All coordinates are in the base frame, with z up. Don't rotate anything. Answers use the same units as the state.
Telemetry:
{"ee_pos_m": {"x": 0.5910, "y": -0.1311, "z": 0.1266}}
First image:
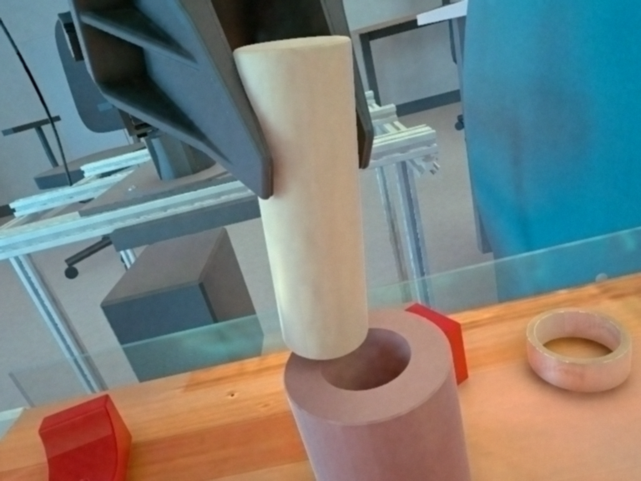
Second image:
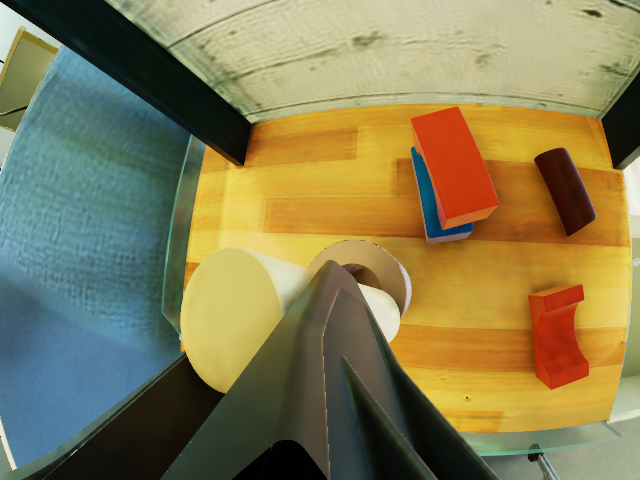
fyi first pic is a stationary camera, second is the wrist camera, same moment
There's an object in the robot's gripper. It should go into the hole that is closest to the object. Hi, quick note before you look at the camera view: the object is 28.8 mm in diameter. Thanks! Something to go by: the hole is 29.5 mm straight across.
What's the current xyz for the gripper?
{"x": 0.5910, "y": -0.1311, "z": 0.1266}
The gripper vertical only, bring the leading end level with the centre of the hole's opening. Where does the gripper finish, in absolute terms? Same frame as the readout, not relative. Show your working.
Now at {"x": 0.5910, "y": -0.1311, "z": 0.1266}
Move by {"x": 0.0000, "y": 0.0000, "z": -0.0053}
x: 0.5910 + 0.0000 = 0.5910
y: -0.1311 + 0.0000 = -0.1311
z: 0.1266 - 0.0053 = 0.1213
Answer: {"x": 0.5910, "y": -0.1311, "z": 0.1213}
